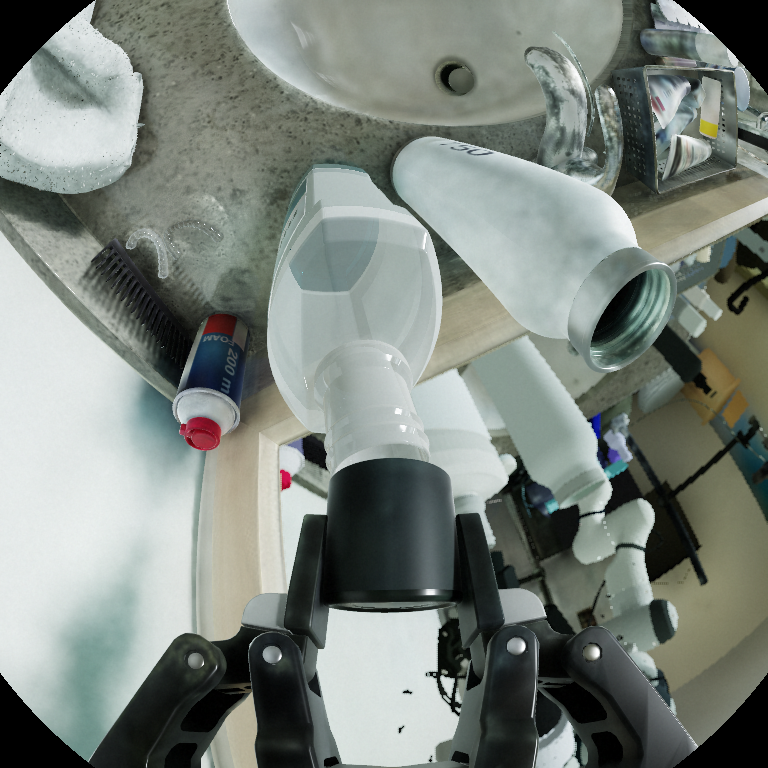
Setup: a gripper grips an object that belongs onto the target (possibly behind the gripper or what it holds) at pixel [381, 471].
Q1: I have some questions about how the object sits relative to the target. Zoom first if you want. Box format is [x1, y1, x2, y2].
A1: [170, 350, 470, 650]
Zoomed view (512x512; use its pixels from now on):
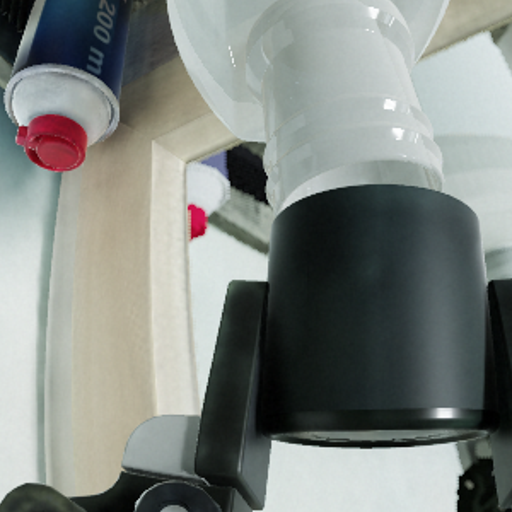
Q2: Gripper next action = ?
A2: Swing the object's rear end 11 degrees right, pivoting on its leading end. Shift the object 4.0 mm toward the camera. Then push it straight on.
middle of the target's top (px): (361, 207)
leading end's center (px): (375, 235)
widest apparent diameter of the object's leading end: 208 px
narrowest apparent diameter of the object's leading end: 91 px
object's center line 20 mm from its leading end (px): (377, 330)
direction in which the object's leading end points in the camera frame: [-0.01, -0.72, 0.69]
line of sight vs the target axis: 62 degrees
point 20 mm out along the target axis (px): (383, 300)
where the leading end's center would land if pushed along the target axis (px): (370, 214)
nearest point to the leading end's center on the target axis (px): (366, 228)
